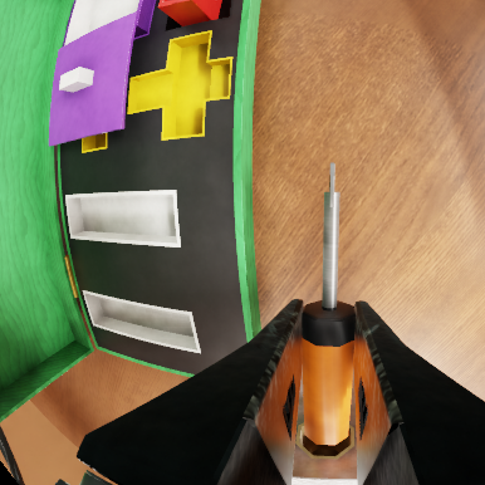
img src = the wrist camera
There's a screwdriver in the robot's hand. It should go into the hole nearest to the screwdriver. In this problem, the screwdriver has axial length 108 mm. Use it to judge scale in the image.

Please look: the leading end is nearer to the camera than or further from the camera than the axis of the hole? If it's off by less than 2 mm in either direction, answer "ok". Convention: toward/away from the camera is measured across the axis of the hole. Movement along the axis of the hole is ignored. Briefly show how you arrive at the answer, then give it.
Leading end at (326, 431), hole at (325, 436)
Gap along the axis ≈ 2.4 mm
Pushed straight in, it lands at (326, 434)
Its miss has a component of 1.6 px further from the camera
Scale that way ≈ 1.74 px/mm
Offset = 1.6 / 1.74 = 0.9 mm
Final answer: ok
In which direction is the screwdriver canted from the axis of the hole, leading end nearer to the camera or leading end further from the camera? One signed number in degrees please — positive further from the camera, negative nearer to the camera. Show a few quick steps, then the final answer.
If it were straight, the screwdriver would be seen about 35° from end-on
It's seen about 43° from end-on
Its tail end leans 43 - 35 = 8° further from the camera, so its leading end points nearer to the camera
Final answer: -8
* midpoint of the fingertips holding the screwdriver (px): (329, 313)
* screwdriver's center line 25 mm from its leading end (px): (327, 389)
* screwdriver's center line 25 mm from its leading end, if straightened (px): (326, 395)
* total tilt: 8°
